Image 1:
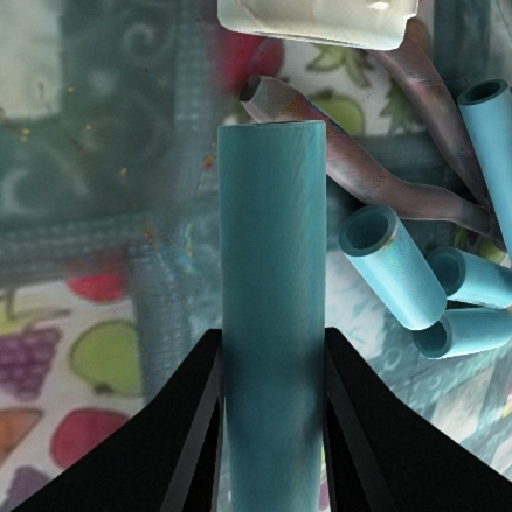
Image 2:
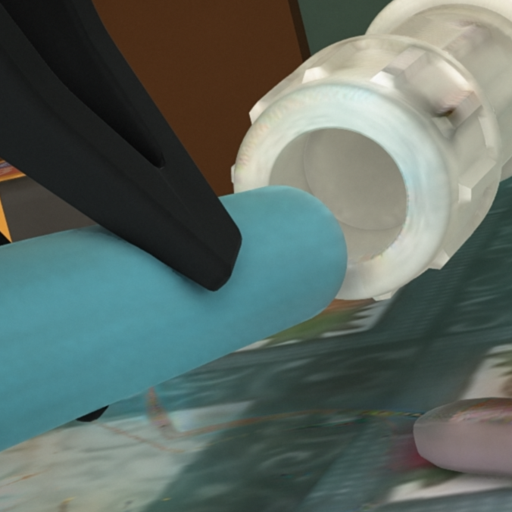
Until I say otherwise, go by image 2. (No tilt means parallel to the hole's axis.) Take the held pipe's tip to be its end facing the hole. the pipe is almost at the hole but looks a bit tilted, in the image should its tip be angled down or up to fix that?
its tip should be angled up.
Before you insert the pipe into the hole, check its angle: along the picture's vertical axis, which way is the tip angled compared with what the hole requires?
Down
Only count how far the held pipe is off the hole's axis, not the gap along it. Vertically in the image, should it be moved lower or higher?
Higher
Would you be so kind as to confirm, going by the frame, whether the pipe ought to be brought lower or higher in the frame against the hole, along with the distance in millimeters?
Higher, 4.4 mm
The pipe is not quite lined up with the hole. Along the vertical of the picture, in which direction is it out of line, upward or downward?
Downward
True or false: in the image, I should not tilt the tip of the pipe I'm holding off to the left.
False
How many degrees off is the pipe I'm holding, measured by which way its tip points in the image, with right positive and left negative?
2°
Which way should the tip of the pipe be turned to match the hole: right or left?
Left
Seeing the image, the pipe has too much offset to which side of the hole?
The left
